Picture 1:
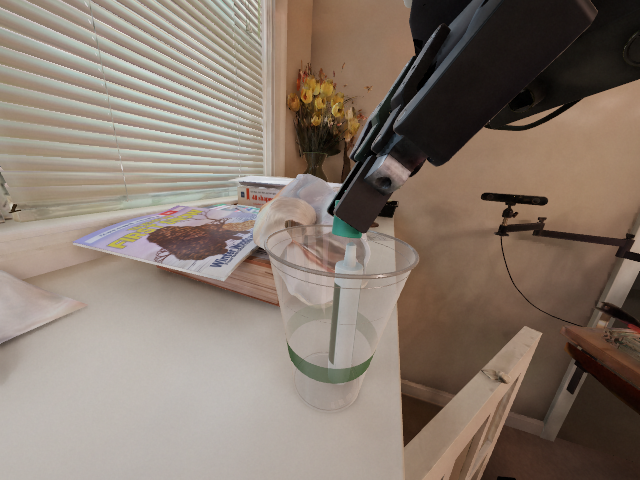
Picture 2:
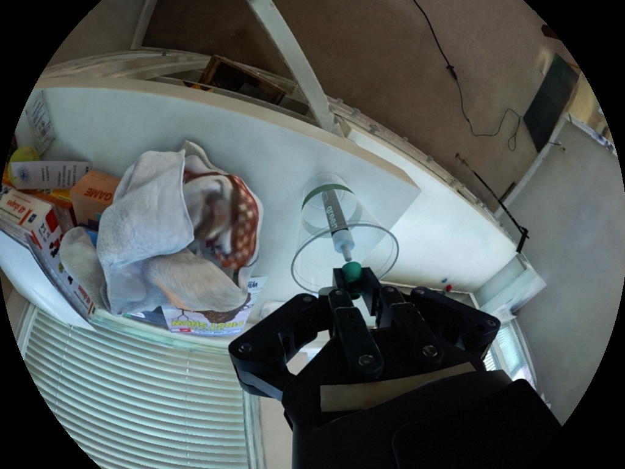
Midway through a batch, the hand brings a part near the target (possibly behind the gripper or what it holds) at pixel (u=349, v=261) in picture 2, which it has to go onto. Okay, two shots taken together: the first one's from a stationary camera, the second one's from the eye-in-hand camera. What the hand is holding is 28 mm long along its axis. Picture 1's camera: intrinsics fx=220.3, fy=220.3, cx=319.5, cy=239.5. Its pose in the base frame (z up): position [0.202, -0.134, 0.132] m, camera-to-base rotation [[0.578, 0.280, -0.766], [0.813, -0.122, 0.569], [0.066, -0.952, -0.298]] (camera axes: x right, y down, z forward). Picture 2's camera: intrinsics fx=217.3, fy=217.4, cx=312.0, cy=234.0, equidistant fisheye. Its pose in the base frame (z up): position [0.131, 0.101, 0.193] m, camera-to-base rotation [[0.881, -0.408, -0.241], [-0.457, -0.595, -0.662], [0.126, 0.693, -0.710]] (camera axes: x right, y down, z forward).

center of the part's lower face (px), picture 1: (346, 236)
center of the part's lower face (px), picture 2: (350, 268)
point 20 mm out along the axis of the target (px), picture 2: (355, 281)
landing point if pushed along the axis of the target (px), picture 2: (349, 264)
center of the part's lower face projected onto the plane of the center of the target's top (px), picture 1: (345, 243)
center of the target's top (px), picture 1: (351, 242)
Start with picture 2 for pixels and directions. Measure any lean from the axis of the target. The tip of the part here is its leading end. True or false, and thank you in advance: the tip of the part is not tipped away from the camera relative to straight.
False
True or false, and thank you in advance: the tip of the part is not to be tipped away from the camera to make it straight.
True
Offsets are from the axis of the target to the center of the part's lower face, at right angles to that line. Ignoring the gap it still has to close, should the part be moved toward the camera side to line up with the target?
Yes
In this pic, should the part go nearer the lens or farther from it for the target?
Nearer
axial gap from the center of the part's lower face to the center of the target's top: 5 mm
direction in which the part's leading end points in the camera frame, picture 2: [0.03, -0.62, 0.78]
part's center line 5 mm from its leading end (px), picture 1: (347, 228)
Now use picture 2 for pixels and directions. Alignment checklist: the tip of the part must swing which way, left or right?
left
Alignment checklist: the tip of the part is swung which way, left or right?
right
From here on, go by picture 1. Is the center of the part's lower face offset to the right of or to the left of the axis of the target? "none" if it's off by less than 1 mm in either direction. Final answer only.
left
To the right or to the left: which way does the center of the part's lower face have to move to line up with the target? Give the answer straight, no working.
right
